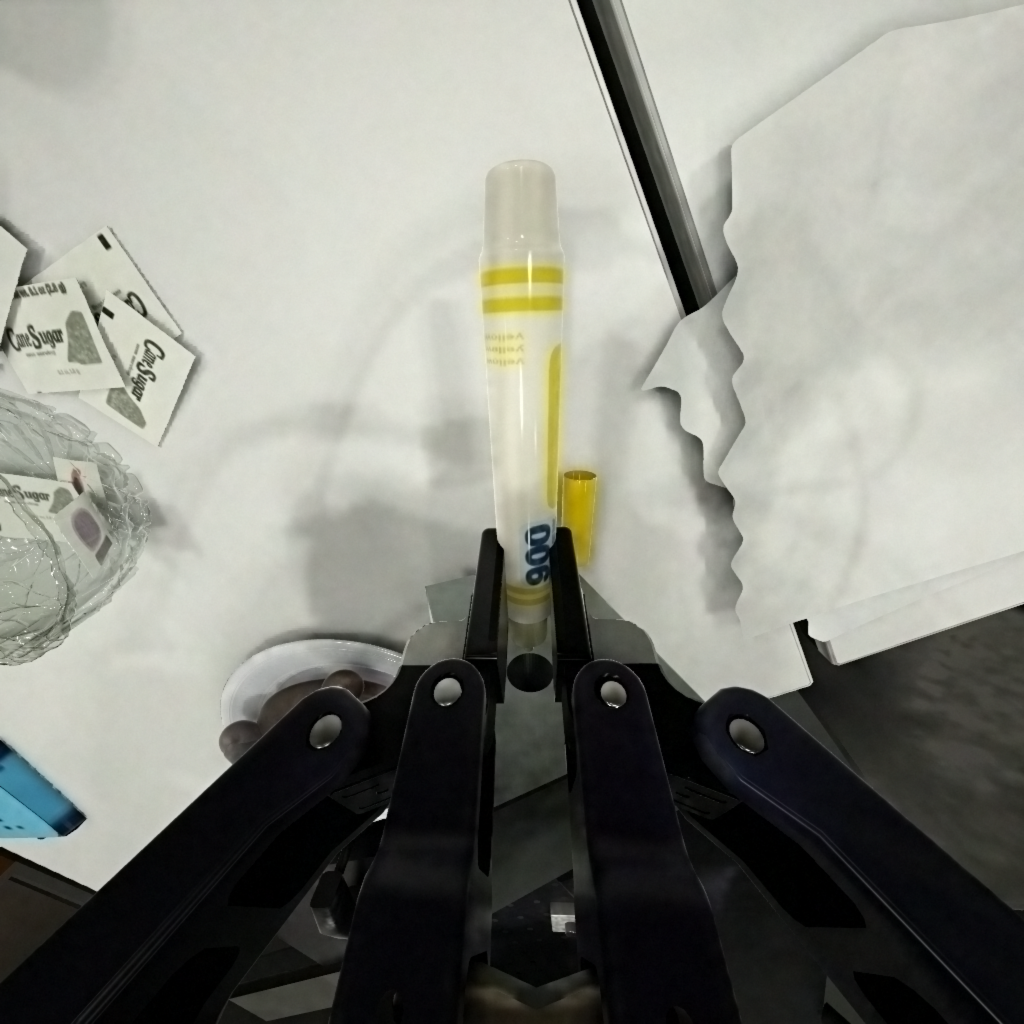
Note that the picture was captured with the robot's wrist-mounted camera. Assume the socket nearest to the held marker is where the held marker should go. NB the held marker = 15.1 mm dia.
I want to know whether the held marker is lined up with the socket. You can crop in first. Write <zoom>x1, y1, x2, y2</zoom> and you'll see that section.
<zoom>370, 470, 630, 730</zoom>
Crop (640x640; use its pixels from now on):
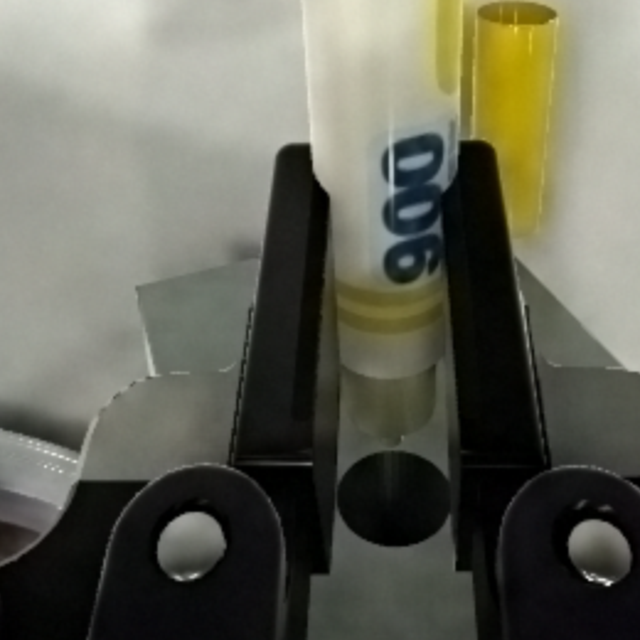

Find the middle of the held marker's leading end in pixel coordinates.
(390, 442)

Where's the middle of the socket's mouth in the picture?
(394, 495)

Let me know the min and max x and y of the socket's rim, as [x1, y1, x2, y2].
[336, 450, 452, 546]

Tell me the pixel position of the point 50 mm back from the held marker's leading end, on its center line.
(383, 101)

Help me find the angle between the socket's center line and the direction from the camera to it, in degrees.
41 degrees

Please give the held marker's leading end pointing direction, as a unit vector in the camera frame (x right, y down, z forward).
[0.04, 0.88, 0.48]

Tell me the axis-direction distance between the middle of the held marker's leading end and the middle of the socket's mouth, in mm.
12.1 mm

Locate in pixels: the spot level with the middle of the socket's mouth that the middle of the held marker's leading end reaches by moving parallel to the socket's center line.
(391, 509)

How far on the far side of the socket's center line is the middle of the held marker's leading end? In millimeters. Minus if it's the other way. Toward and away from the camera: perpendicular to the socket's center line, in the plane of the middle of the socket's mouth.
-2.2

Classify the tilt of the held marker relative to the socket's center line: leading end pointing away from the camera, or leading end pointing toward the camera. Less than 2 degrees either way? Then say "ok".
away

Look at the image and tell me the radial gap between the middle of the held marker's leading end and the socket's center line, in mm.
2.3 mm
